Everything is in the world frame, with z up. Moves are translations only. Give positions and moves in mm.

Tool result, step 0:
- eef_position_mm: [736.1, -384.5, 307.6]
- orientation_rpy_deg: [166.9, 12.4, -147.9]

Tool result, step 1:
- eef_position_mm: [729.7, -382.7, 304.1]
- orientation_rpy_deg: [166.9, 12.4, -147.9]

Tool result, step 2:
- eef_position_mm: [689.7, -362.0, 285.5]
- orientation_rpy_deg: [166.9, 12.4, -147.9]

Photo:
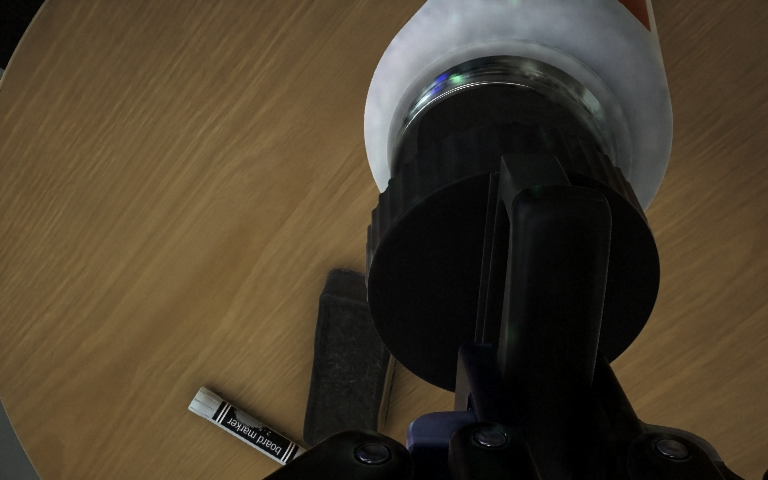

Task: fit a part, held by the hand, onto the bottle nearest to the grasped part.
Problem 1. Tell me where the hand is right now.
[689.7, -362.0, 285.5]
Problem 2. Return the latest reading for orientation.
[166.9, 12.4, -147.9]
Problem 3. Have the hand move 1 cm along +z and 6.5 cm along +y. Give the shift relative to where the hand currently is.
[0.0, 65.0, 10.0]
